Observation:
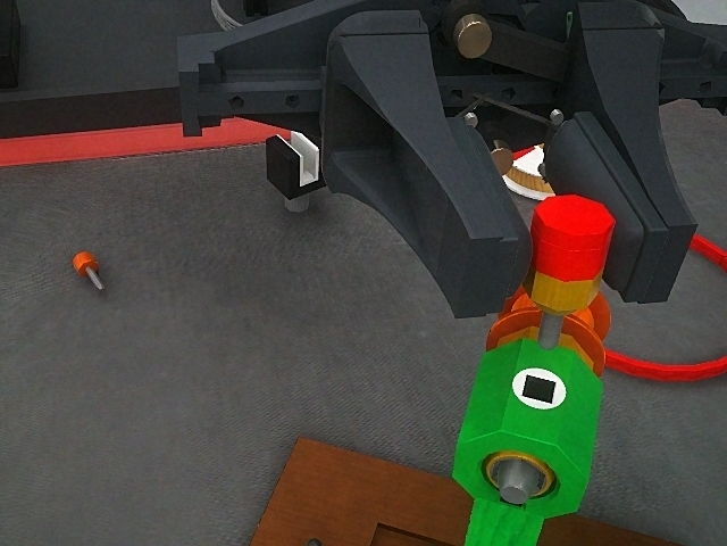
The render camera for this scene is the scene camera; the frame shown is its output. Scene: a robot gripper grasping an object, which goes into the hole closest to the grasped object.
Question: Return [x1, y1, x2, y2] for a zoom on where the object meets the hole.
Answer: [440, 230, 690, 480]
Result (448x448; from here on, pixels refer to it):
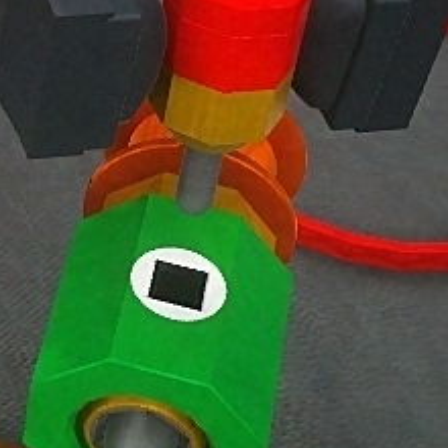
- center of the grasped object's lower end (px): (191, 208)
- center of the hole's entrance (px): (178, 283)
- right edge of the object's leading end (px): (209, 213)
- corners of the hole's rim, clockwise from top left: (158, 259), (206, 272), (198, 308), (150, 295)
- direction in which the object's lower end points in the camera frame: [-0.05, 0.82, 0.58]
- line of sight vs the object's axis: 52 deg
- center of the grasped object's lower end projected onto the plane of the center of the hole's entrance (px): (175, 267)
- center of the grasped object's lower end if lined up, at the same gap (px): (194, 225)
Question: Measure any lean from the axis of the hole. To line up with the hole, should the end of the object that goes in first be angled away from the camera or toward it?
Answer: away
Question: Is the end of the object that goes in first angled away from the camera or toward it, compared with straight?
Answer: toward
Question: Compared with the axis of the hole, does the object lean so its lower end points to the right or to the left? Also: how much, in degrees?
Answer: right, 3 deg
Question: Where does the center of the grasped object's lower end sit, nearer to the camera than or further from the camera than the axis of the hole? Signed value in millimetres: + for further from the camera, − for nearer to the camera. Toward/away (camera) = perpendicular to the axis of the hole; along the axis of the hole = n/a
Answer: 2.8
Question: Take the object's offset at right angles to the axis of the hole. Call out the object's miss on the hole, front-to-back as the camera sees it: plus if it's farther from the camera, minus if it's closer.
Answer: +2.8 mm
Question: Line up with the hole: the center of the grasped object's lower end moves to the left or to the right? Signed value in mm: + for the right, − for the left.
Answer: 0.9
